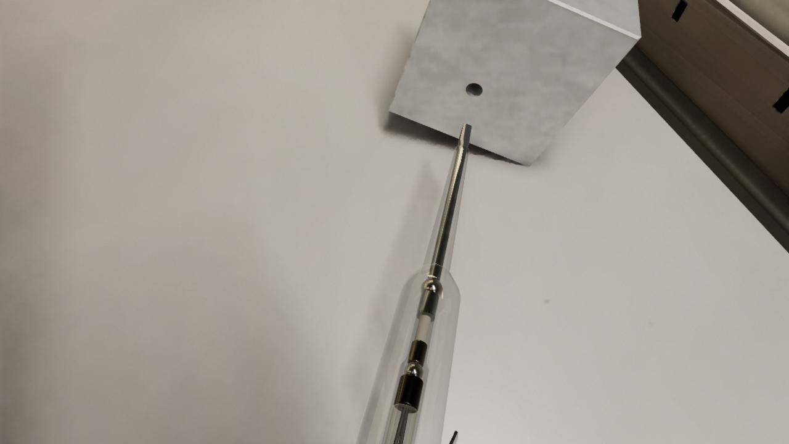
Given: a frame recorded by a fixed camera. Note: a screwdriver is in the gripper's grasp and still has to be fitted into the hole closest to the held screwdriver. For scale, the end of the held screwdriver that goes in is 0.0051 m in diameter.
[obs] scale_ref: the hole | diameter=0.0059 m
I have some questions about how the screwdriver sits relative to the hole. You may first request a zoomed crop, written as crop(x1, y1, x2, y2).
crop(370, 20, 560, 210)
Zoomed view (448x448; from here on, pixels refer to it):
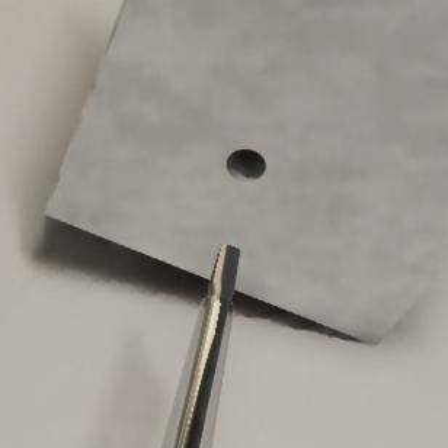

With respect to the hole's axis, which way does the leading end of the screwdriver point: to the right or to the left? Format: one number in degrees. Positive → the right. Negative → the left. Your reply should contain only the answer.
0

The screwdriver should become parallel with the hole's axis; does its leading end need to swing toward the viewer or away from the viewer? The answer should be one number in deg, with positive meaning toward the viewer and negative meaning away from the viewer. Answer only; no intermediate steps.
+7

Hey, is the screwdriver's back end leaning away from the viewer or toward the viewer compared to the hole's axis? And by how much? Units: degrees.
7 deg toward

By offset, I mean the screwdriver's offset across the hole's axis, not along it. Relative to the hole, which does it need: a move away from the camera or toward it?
away

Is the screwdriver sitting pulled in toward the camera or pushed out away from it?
Pulled in toward the camera, 1.5 mm.
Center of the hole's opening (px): (246, 165)
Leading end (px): (230, 247)
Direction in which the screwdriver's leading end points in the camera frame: [0.23, -0.72, 0.66]
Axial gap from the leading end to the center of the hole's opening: 19.3 mm
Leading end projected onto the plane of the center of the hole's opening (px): (250, 157)
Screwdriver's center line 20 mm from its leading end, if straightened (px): (206, 353)
